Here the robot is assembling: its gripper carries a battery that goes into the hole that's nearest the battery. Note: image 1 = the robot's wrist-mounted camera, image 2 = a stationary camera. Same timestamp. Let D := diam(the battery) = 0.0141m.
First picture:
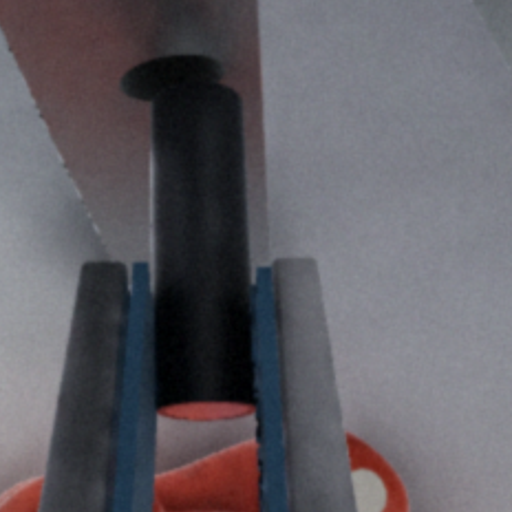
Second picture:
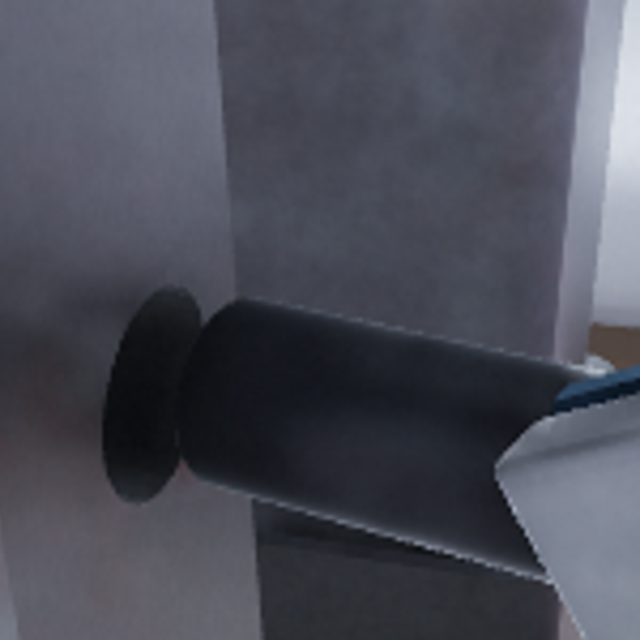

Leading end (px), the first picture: x=196, y=93
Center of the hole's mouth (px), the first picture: x=172, y=78
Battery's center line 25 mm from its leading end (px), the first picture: x=201, y=243
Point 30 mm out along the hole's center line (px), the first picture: x=204, y=260
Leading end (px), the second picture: x=211, y=386
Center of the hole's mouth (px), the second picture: x=156, y=395
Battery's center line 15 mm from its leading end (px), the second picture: x=388, y=430
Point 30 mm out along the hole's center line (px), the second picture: x=554, y=480
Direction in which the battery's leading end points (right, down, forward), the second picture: [-0.78, -0.25, 0.58]
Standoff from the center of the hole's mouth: 2.9 mm
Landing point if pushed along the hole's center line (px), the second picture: x=177, y=379
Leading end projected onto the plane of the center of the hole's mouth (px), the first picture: x=193, y=77

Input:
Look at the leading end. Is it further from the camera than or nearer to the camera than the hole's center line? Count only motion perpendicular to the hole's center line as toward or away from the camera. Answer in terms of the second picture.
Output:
Further

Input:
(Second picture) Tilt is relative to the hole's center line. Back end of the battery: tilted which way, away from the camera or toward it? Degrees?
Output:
Toward the camera, 8°

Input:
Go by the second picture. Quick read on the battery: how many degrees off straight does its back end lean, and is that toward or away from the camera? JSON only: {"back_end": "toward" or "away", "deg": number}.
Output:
{"back_end": "toward", "deg": 8}
